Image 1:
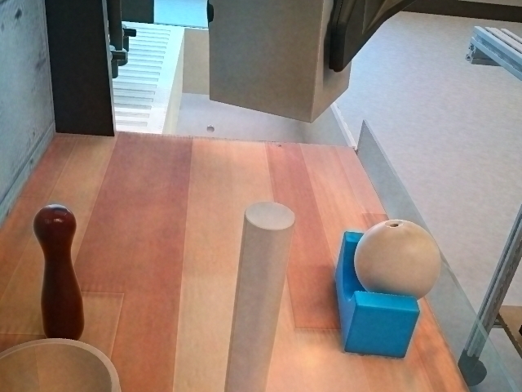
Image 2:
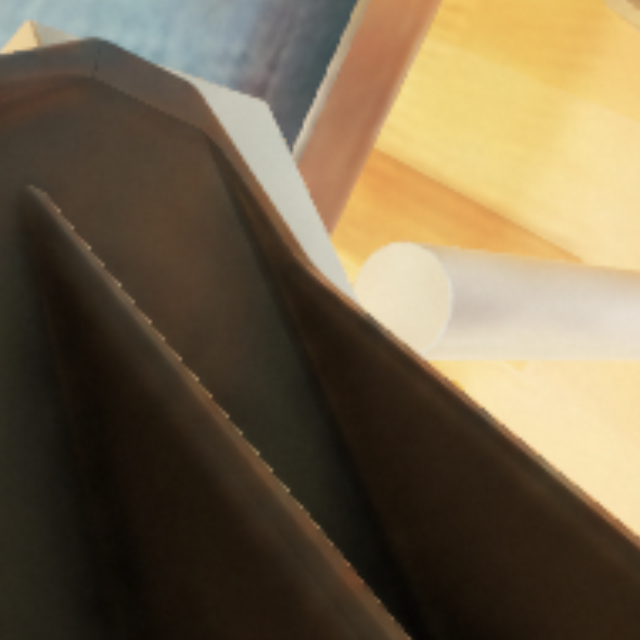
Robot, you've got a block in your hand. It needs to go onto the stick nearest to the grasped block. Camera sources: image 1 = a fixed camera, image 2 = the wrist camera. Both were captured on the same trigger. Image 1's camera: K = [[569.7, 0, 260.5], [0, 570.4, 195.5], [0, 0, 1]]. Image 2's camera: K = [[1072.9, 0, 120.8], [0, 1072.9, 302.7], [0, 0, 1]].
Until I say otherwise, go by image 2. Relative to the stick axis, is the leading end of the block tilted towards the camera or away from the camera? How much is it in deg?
Away, 1°
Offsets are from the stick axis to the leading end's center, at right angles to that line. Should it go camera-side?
No.
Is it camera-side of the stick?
Yes.
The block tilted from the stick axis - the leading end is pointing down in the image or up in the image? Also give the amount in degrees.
Down, 3°
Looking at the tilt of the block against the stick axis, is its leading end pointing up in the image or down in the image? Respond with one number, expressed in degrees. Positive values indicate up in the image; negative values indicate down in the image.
-3
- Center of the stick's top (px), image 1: [270, 214]
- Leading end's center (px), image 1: [281, 94]
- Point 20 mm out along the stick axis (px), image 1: [278, 152]
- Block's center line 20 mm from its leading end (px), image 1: [286, 17]
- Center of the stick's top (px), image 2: [398, 300]
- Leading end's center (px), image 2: [218, 291]
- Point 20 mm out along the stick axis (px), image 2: [296, 293]
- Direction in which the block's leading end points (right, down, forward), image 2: [0.73, 0.10, 0.67]
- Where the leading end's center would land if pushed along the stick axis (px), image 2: [419, 304]
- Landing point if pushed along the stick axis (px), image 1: [266, 208]
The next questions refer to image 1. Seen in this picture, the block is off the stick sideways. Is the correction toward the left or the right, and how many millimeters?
Toward the right, 1.4 mm
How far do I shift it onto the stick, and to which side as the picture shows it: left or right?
1.4 mm to the right
